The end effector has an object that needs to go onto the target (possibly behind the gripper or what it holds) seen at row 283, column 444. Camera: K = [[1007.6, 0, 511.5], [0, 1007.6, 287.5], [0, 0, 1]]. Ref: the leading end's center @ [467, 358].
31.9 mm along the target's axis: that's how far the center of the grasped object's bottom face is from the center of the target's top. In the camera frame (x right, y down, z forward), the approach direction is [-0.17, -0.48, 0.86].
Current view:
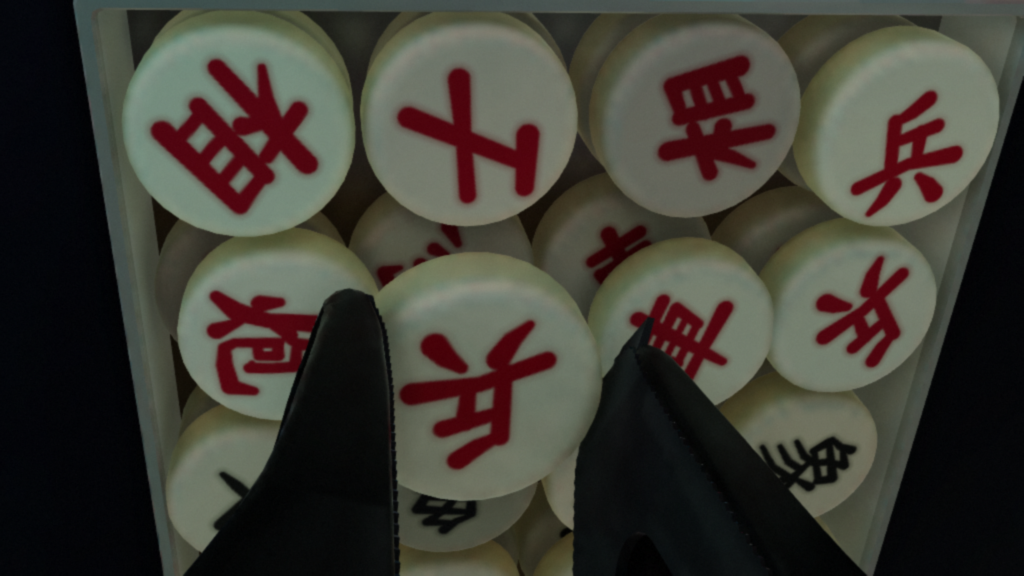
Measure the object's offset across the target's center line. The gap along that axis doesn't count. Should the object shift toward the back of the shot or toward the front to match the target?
Toward the back

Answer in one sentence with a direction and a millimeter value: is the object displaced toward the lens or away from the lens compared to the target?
It is displaced 8.2 mm toward the lens.

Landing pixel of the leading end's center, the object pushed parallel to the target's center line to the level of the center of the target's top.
[435, 231]

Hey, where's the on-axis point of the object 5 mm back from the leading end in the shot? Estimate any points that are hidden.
[473, 381]

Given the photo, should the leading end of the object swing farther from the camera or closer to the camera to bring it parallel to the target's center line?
Closer
